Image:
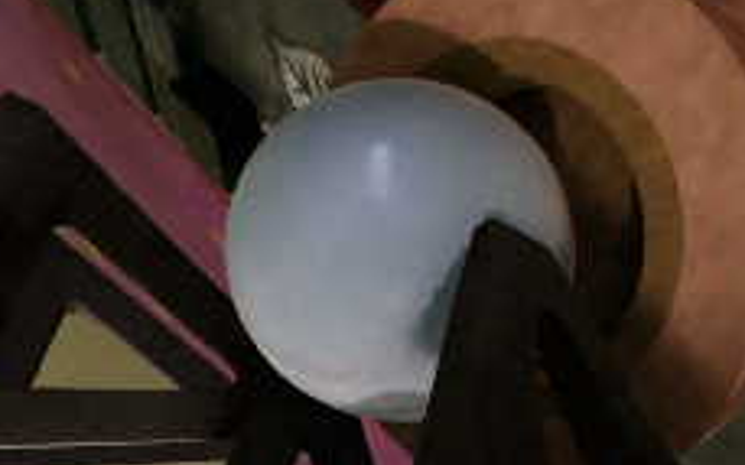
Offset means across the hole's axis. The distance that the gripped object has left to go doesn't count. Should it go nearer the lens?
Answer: Yes
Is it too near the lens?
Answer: No
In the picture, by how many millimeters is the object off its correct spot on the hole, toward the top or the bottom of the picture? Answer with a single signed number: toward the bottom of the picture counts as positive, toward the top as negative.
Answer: +1.0 mm
